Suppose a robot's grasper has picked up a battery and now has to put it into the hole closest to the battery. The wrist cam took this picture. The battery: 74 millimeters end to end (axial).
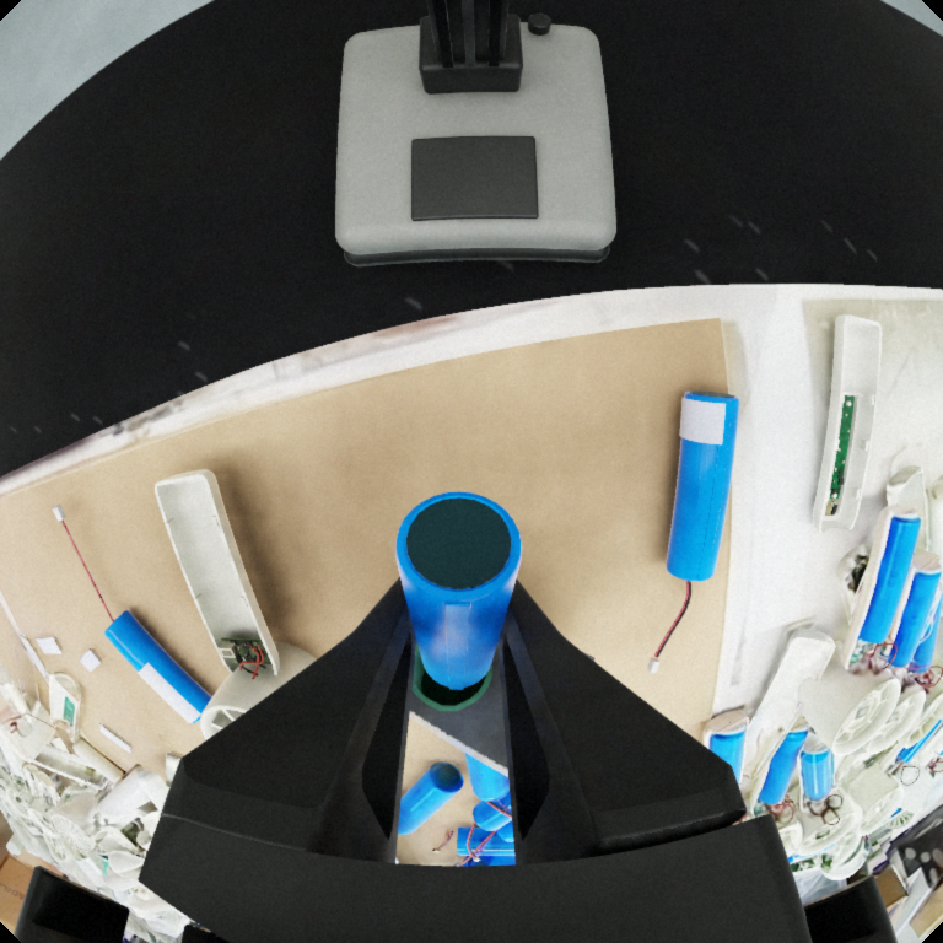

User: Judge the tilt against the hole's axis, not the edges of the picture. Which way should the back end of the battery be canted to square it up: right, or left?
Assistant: It should be canted left.
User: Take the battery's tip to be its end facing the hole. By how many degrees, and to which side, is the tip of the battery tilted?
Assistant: 3° to the left
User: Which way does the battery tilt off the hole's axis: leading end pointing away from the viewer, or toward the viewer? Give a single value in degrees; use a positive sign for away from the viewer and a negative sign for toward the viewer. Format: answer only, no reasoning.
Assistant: +3
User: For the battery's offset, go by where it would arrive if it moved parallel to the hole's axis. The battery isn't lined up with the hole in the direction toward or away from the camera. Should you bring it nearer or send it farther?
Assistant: Nearer
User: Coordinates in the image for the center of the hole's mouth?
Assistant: (449, 669)
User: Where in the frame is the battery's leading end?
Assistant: (457, 656)
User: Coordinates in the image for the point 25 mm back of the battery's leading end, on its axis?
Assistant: (457, 632)
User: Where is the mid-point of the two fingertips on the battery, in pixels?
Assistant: (458, 591)
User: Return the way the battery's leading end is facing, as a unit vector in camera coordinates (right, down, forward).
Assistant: [-0.03, 0.62, 0.78]
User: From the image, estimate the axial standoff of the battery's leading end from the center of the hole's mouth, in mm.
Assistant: 1.4
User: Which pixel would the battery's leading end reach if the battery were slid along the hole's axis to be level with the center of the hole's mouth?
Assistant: (457, 657)
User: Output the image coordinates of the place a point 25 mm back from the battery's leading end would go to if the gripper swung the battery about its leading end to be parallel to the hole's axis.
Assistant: (451, 629)
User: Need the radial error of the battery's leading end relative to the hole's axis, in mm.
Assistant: 4.7
